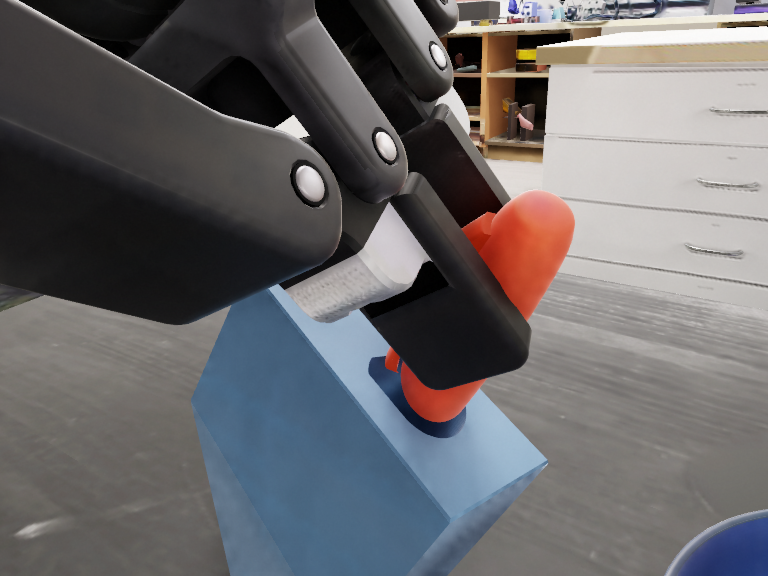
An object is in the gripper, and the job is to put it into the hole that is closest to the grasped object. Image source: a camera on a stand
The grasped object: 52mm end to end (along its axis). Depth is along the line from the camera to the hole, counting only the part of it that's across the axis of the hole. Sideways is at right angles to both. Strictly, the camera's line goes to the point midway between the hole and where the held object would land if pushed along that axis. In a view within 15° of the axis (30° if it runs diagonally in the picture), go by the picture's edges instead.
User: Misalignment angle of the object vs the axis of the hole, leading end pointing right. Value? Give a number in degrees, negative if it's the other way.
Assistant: 0.4

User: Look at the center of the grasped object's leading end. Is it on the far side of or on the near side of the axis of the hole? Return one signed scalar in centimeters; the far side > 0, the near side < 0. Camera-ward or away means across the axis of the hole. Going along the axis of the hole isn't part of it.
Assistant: 0.03

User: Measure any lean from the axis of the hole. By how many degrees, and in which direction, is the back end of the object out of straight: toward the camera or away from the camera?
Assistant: 19.0°, toward the camera
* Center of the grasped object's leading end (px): [431, 377]
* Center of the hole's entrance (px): [423, 390]
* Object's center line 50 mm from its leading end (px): [539, 215]
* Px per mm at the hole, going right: 4.4
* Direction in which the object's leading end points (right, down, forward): [-0.30, 0.64, 0.71]
